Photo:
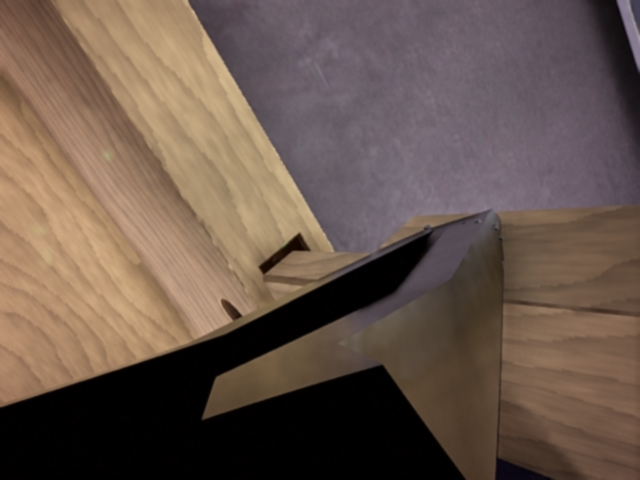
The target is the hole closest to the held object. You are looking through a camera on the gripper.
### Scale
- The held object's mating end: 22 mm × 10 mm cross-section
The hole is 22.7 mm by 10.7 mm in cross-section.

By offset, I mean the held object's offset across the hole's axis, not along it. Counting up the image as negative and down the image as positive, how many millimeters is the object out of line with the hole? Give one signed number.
+2 mm

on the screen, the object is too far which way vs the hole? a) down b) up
a

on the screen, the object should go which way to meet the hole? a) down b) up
b

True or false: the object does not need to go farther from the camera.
False

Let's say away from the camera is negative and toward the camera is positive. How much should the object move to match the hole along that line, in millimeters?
-2 mm

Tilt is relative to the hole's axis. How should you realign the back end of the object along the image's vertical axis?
Tilt it down

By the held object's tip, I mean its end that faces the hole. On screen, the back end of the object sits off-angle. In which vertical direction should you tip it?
Down

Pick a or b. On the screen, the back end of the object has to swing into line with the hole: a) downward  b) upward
a
